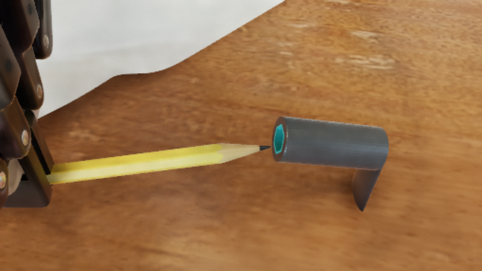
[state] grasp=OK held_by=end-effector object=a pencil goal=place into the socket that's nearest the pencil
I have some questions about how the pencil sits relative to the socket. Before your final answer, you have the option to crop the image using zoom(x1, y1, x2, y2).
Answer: zoom(190, 90, 300, 200)
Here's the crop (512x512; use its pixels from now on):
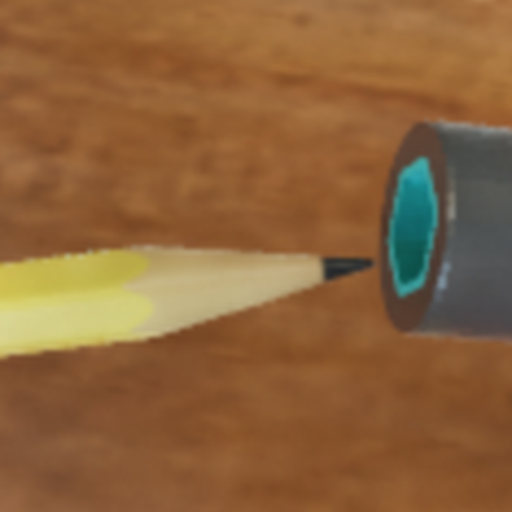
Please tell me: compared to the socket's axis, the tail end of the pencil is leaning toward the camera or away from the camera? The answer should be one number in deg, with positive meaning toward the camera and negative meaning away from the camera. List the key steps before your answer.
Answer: If it were straight, the pencil would be seen about 73° from end-on
It's seen about 88° from end-on
Its tail end leans 88 - 73 = 15° away from the camera, so its leading end points toward the camera
Answer: -15
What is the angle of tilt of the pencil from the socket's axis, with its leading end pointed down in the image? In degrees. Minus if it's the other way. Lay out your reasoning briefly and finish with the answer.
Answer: Leading end at (376, 262)
20 mm back along its center line: (129, 293)
If it were straight, that would be at (131, 240)
The difference has a component of 55.0 px down in the image
At about 12.62 px/mm, that's 55.0 / 12.62 = 4.4 mm
Its tail end leans asin(4.4 / 20) = 13° that way, so its leading end points up in the image
Answer: -13
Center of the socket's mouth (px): (412, 227)
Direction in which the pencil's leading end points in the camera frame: [0.99, -0.13, -0.04]
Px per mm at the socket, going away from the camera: 3.9
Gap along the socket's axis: 2.9 mm
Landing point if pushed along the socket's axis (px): (409, 265)
